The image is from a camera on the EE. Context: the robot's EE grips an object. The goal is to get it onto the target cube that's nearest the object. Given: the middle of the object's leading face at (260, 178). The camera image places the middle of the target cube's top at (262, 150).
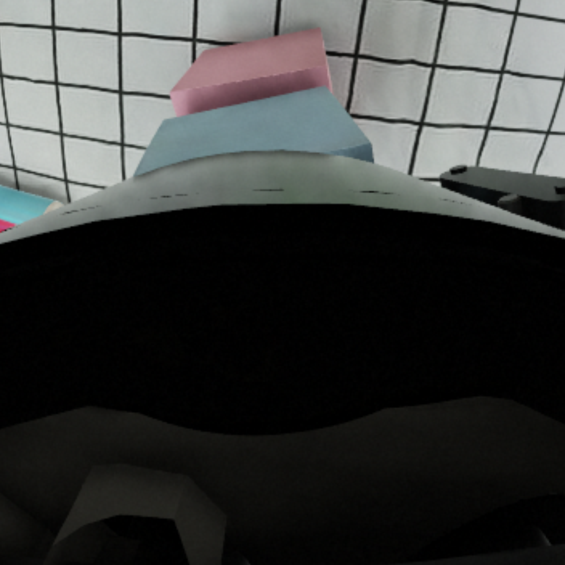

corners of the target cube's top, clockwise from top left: (167, 92), (327, 64), (349, 201), (207, 218)
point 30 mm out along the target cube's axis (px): (255, 185)
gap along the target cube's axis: 13 mm
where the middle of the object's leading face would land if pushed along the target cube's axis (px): (262, 163)

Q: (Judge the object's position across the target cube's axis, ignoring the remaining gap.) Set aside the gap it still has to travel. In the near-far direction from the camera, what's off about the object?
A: It's too far from the camera.

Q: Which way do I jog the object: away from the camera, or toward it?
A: toward

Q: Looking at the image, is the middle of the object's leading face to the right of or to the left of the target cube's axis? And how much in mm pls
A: right, 2 mm

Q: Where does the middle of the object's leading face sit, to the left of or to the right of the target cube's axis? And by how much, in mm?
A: right, 2 mm

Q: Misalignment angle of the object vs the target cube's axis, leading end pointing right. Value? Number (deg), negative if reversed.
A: -6.5

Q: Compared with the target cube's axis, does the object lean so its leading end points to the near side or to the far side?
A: far side

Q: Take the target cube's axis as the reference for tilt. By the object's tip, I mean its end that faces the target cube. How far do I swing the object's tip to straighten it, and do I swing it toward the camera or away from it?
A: 8.9°, toward the camera
